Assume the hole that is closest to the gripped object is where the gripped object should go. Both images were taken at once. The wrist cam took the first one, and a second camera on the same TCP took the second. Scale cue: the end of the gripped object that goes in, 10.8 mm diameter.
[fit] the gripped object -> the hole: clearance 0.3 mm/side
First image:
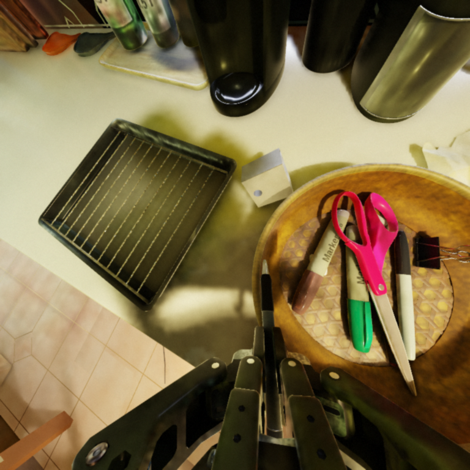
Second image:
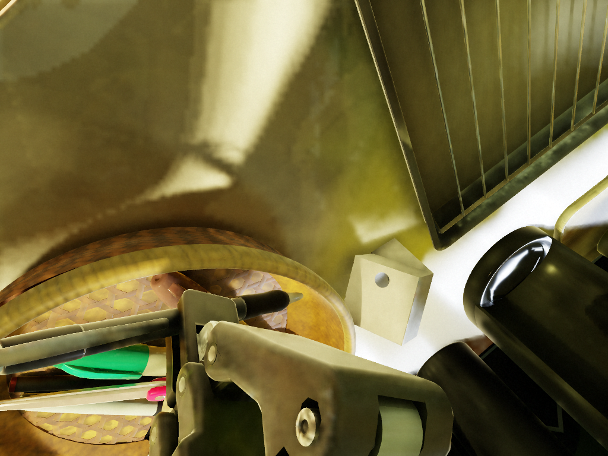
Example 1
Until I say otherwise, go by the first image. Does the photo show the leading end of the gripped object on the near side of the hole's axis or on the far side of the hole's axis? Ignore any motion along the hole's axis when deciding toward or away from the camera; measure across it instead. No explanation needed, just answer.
far side

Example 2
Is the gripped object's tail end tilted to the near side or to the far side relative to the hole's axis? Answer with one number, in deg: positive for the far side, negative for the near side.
1

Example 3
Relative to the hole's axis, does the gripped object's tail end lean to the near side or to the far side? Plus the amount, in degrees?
far side, 1 degree
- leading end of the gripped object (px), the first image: (264,259)
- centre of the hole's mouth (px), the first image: (257,193)
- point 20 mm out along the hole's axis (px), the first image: (258,204)
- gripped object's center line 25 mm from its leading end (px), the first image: (266,284)
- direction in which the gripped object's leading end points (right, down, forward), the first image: [0.04, -0.85, 0.53]
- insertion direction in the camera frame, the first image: [0.04, -0.84, 0.54]
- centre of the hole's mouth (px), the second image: (382,280)
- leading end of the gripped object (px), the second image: (301,295)
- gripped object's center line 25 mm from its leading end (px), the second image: (271,301)
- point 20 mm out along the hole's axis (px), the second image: (370,282)
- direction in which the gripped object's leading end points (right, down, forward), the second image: [0.58, 0.02, 0.81]
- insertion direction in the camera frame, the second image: [0.57, 0.01, 0.82]
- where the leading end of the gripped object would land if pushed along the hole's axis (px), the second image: (374,278)
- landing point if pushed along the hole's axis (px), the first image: (260,196)
